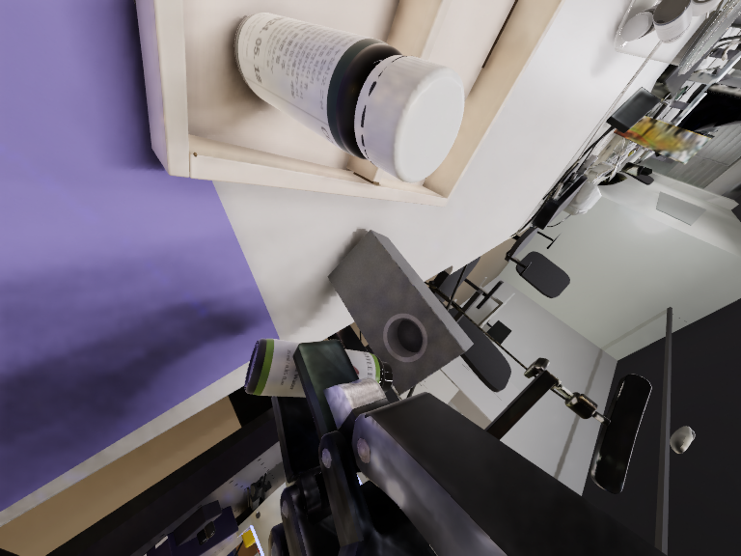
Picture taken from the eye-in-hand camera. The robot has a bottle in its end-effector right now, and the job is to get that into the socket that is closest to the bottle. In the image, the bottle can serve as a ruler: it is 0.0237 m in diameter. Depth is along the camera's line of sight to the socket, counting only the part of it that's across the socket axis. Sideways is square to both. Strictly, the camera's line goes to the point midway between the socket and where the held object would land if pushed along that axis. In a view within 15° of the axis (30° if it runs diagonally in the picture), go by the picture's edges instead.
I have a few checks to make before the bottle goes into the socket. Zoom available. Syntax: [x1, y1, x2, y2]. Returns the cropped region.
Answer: [170, 216, 510, 556]
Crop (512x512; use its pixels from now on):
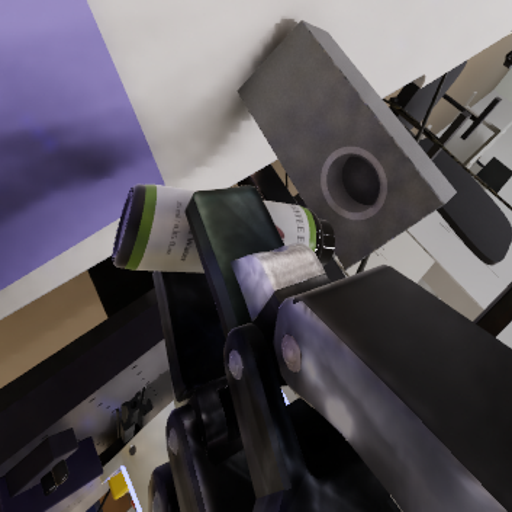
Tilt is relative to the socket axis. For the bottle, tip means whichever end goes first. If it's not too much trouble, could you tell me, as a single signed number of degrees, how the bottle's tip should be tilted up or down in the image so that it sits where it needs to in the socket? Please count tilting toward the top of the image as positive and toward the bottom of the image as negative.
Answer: +25°
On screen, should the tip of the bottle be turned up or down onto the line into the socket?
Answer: up
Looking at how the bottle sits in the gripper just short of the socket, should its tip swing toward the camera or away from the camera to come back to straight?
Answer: Its tip should swing 19° away from the camera.
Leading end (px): (322, 242)
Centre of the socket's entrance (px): (352, 182)
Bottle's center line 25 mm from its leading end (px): (262, 236)
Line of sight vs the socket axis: 26 deg
